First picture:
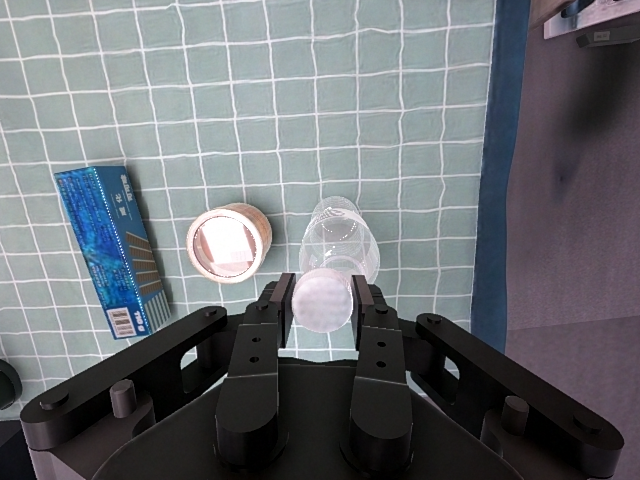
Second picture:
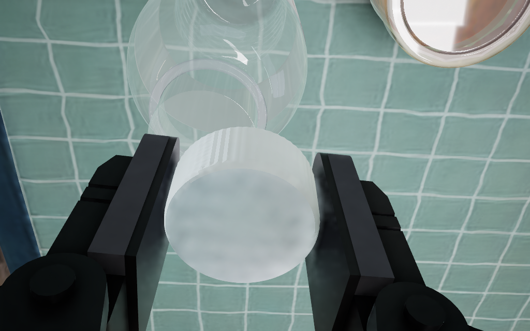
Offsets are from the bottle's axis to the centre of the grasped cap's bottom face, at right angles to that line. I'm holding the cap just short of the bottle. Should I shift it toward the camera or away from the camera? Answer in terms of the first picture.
I should shift it away from the camera.

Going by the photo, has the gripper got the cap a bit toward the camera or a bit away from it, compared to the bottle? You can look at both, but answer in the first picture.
A bit toward the camera, 3.0 mm.

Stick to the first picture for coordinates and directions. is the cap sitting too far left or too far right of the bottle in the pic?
too far left

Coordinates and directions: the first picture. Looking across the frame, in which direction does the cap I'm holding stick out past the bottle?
To the left.
